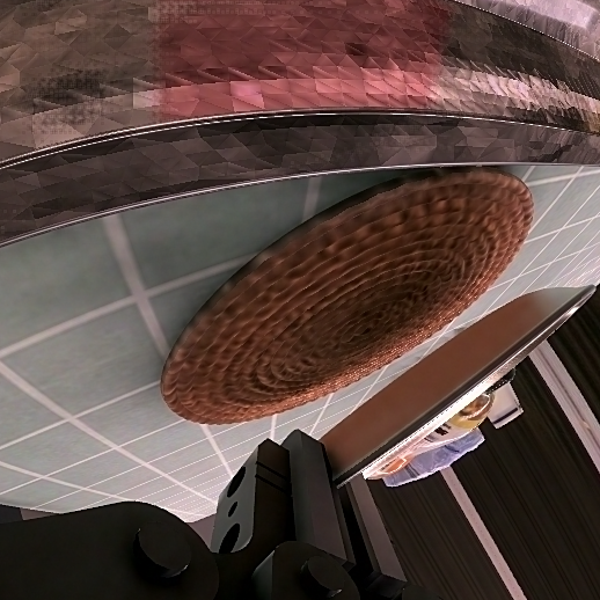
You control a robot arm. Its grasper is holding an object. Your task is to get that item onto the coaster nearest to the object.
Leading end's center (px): [405, 401]
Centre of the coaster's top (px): [369, 329]
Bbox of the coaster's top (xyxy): [165, 174, 534, 426]
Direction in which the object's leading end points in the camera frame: [-0.57, -0.75, 0.34]
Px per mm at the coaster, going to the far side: 0.8

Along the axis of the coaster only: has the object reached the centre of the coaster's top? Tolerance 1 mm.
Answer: No
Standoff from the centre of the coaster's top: 32 mm
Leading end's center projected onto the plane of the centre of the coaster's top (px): [358, 322]

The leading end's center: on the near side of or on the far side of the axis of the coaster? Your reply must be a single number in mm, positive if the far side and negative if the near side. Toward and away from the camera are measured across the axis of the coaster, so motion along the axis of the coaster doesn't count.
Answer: -14

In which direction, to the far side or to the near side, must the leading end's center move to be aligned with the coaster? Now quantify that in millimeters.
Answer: Far side, 14 mm

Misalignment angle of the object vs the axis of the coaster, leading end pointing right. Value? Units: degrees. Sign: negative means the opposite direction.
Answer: -6.6

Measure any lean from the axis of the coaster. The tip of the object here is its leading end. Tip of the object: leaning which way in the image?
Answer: Left

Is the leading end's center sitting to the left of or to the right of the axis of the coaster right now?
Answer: Left

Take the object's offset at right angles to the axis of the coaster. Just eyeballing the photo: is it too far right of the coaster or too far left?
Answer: It's too far left.

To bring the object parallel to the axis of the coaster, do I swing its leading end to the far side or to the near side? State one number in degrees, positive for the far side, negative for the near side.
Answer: -0.6
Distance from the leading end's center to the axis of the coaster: 14 mm
